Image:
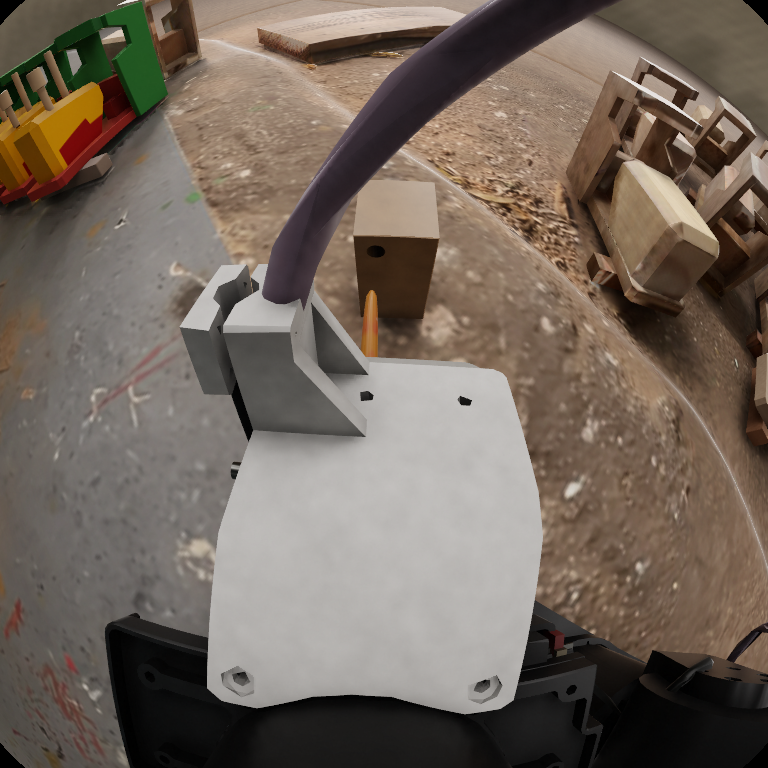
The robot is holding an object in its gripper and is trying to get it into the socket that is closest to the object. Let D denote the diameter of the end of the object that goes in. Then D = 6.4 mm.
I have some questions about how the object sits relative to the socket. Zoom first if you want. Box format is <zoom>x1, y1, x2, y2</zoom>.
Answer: <zoom>310, 210, 440, 340</zoom>
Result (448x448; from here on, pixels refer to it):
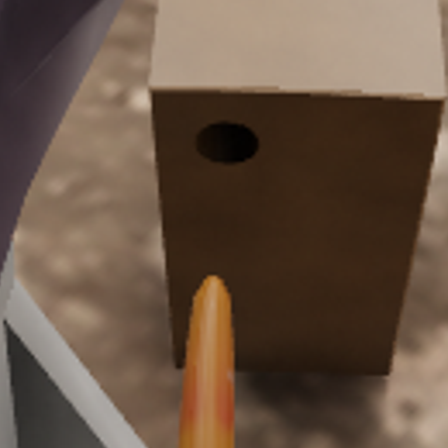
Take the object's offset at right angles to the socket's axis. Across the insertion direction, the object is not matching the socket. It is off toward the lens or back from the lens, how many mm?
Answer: Back from the lens, 2 mm.
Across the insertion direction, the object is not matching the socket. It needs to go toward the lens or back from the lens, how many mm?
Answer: Toward the lens, 2 mm.
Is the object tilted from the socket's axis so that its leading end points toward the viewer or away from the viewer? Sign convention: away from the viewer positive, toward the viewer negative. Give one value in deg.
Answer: -9.2
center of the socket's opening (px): [226, 143]
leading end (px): [213, 280]
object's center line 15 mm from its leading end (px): [208, 390]
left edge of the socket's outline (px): [194, 141]
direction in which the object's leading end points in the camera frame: [0.03, -0.98, 0.19]
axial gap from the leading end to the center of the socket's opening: 21 mm
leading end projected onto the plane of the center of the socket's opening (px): [220, 153]
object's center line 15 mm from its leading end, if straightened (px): [207, 382]
